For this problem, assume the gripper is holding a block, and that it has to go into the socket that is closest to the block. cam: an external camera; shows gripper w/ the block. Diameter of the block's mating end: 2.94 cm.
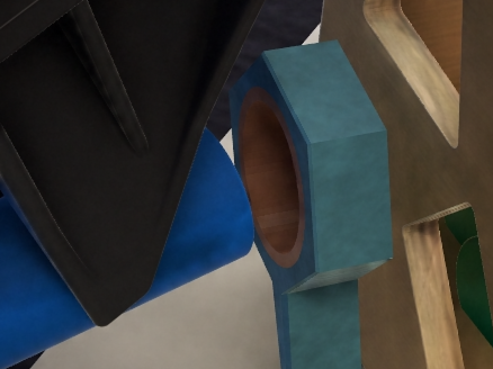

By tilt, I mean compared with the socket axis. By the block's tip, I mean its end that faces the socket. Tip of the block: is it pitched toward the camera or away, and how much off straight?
Away, 5°
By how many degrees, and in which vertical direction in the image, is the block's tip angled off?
13° up
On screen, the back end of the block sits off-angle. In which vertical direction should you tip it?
Up
